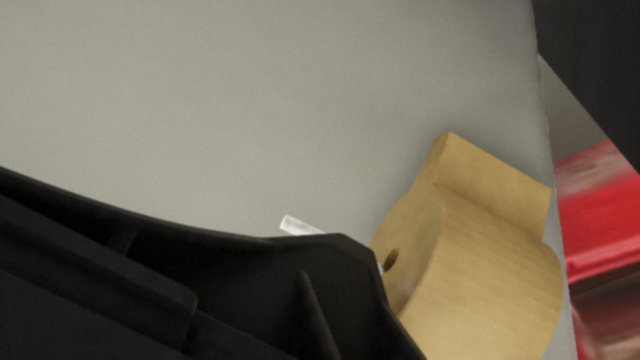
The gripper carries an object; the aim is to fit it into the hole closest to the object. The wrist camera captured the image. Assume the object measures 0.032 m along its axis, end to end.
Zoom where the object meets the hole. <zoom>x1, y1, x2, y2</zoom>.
<zoom>280, 170, 440, 330</zoom>
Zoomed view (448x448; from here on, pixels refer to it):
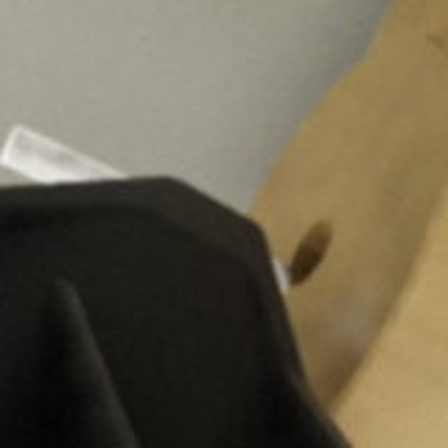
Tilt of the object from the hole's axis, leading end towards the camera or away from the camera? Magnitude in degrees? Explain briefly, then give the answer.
If it were straight, the object would be seen about 70° from end-on
It's seen about 67° from end-on
Its tail end leans 70 - 67 = 3° towards the camera, so its leading end points away from the camera
Final answer: Away, 3°
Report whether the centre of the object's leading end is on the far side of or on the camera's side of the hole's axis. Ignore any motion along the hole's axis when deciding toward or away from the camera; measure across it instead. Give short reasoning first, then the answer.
Leading end at (280, 284), hole at (310, 251)
Gap along the axis ≈ 4.9 mm
Pushed straight in, it lands at (321, 305)
Its miss has a component of 33.8 px towards the camera
Scale that way ≈ 3.48 px/mm
Offset = 33.8 / 3.48 = 9.7 mm
Final answer: Camera's side
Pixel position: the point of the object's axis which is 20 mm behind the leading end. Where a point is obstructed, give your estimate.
(111, 196)
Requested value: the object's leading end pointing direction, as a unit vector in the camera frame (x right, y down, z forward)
[0.85, 0.47, 0.23]
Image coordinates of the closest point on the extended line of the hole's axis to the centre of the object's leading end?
(271, 231)
